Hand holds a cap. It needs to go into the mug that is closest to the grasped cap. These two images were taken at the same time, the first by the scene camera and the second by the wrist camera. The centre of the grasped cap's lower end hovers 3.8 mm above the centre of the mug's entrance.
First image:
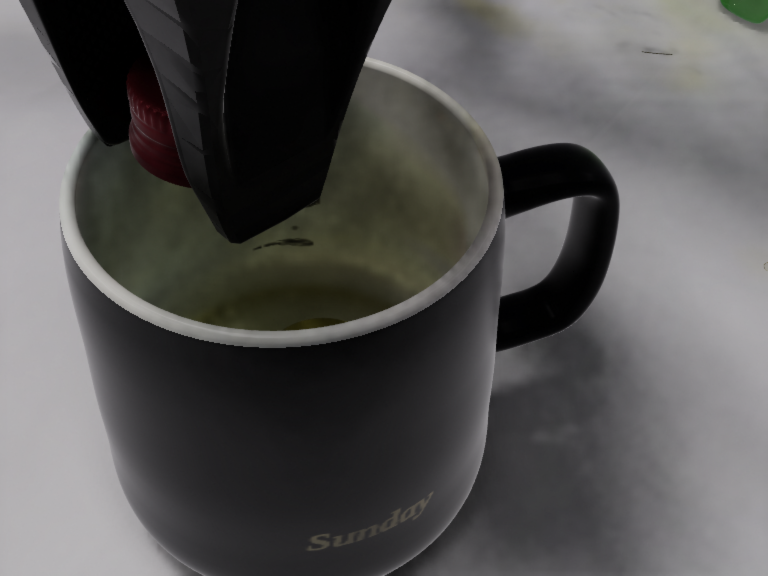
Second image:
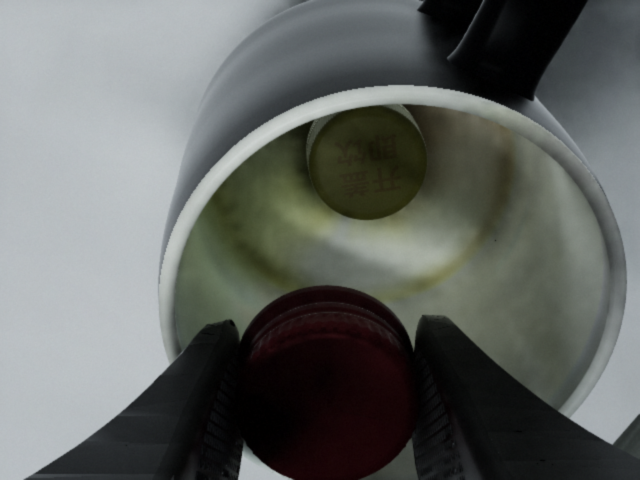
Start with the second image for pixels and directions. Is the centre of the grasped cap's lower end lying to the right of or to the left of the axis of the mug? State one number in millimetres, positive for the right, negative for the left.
-13

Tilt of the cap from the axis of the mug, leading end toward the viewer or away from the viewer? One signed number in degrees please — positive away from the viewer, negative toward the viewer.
5

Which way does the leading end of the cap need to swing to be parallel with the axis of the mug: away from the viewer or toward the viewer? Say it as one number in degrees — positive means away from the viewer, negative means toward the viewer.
-5

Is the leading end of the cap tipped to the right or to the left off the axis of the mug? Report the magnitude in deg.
1° left

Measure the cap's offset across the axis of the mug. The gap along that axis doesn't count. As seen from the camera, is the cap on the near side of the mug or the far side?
far
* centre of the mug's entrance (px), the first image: (285, 169)
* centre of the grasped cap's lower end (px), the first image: (215, 137)
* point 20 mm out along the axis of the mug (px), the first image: (279, 77)
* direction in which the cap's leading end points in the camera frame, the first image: [-0.10, 0.70, 0.70]
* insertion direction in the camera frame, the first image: [-0.03, 0.67, 0.74]
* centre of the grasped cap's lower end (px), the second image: (325, 367)
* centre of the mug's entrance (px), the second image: (393, 321)
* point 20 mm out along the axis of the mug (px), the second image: (408, 391)
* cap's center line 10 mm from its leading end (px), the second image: (327, 399)
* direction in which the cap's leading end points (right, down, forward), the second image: [-0.02, -0.33, 0.94]
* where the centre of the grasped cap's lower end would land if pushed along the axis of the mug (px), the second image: (324, 354)
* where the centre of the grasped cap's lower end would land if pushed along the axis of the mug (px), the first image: (218, 153)

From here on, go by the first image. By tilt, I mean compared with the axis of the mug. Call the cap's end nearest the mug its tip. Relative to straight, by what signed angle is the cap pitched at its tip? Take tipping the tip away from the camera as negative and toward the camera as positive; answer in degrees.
+2°

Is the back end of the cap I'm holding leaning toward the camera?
No.
